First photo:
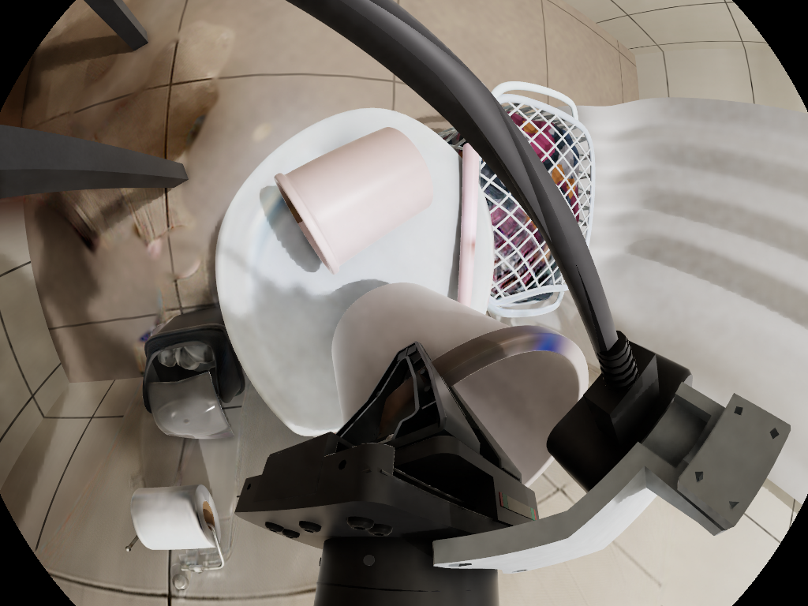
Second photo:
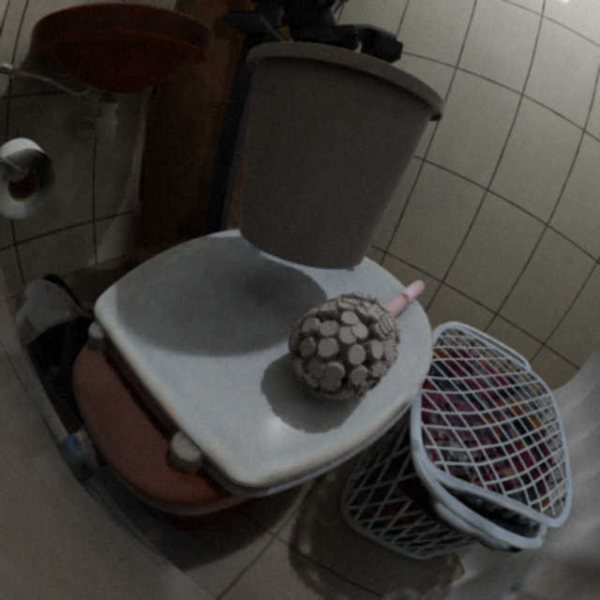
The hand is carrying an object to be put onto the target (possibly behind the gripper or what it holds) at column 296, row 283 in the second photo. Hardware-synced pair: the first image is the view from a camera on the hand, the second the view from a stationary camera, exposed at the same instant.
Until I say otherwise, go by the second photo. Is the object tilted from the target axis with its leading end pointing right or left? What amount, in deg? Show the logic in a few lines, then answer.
Leading end at (302, 237)
50 mm back along its center line: (314, 192)
If it were straight, that would be at (315, 193)
The difference has a component of 0.8 px left
At about 1.0 px/mm, that's 0.8 / 1.0 = 0.8 mm
Its rear end leans asin(0.8 / 50) = 1° that way, so its leading end points right
So: Right, 1°

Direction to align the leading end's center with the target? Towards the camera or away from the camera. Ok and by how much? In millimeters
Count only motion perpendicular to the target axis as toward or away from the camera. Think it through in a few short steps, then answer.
The second photo: leading end at (302, 237), target at (296, 283)
The first photo: leading end at (395, 344), target at (376, 304)
Let g be the gap along the axis, d the offset away from the second photo's camera, and s the offset to the right in the second photo
s ≈ -8.7 mm
In the second photo it looks 49.2 mm out along the axis: 0.87 g + 0.49 d + 0.01 s = 49.2
In the first photo it looks 44.5 mm out along the axis: 0.45 g - 0.87 d + 0.18 s = 44.5
Solving: g = 67.0 mm, d = -18.3 mm
So: Away, 18.3 mm

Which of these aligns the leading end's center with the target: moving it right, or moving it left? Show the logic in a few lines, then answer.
Leading end at (302, 237), target at (296, 283)
Gap along the axis ≈ 66.6 mm
Pushed straight on, it lands at (287, 289)
Its miss has a component of 7.3 px left
Scale that way ≈ 0.84 px/mm
Offset = 7.3 / 0.84 = 8.7 mm
So: Right
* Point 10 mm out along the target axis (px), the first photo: (378, 307)
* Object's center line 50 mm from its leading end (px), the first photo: (414, 368)
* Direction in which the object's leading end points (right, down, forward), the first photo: [-0.37, -0.35, 0.86]
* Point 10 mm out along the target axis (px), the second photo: (298, 277)
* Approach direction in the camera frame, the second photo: [-0.26, 0.81, 0.53]
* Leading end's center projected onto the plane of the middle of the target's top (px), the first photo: (376, 320)
